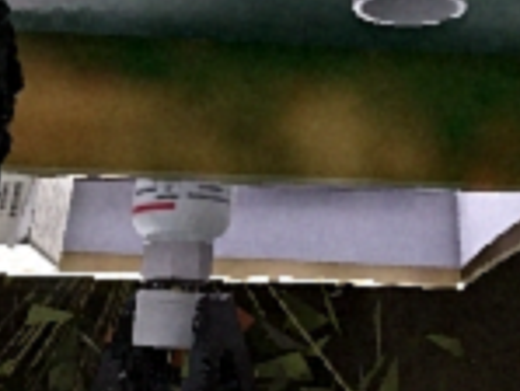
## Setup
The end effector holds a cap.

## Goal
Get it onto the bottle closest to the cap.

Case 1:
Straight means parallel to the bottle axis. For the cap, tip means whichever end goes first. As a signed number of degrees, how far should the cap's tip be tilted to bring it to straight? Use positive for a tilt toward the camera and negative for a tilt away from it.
-5°
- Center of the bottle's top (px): (175, 281)
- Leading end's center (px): (181, 292)
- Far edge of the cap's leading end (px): (181, 292)
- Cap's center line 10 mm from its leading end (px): (177, 327)
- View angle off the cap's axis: 89 degrees
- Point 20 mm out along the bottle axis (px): (167, 351)
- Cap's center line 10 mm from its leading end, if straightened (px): (178, 327)
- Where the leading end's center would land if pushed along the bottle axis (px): (183, 281)
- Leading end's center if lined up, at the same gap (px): (173, 292)
